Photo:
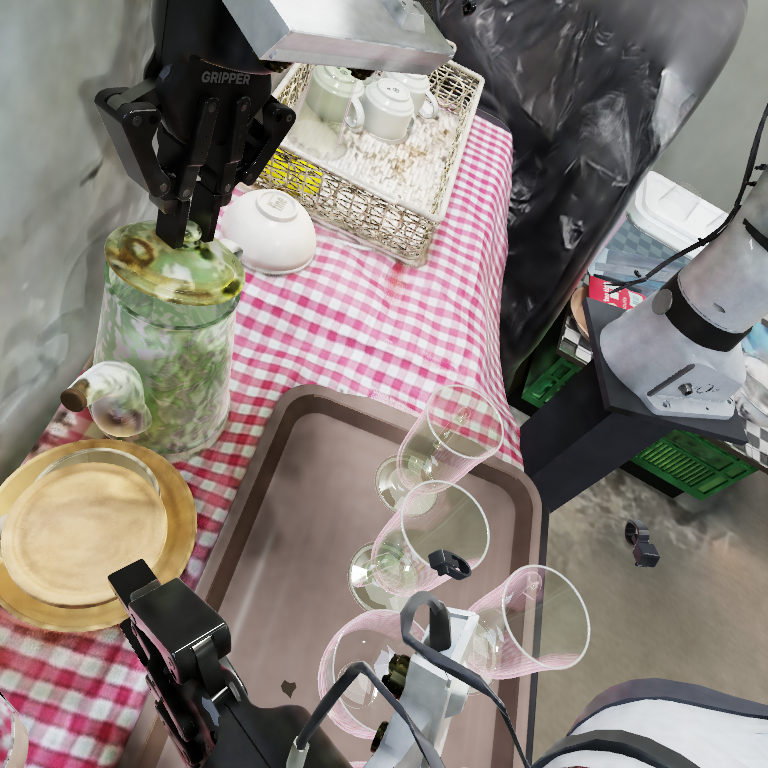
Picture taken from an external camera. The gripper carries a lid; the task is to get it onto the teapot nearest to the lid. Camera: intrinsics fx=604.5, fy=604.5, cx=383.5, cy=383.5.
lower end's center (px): (177, 263)
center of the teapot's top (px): (175, 278)
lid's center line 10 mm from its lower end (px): (180, 252)
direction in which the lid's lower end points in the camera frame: [-0.38, 0.70, 0.60]
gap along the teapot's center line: 15.5 mm
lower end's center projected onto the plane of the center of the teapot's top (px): (175, 278)
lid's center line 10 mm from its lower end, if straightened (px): (178, 254)
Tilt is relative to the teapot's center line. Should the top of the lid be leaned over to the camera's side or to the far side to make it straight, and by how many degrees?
To the camera's side, 12 degrees.
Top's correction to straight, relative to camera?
12° toward the camera.
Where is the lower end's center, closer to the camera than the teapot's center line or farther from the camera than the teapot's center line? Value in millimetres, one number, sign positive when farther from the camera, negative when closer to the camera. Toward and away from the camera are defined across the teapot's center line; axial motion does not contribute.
-0.2
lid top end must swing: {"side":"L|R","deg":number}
{"side":"L","deg":4}
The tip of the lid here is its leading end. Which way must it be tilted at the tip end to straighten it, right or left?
right
